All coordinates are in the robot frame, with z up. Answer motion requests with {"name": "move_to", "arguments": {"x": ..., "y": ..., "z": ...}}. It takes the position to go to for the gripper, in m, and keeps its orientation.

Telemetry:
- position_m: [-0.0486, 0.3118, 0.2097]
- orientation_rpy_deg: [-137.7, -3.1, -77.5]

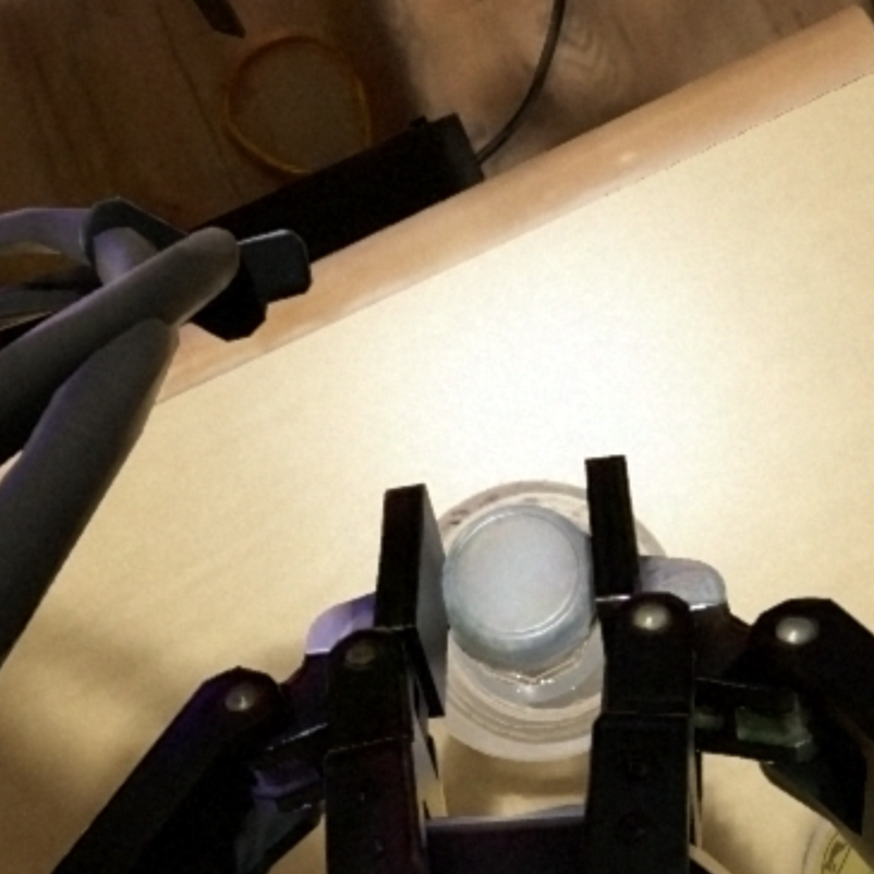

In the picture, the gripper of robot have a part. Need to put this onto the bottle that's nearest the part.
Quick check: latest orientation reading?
[-137.7, -3.1, -77.5]
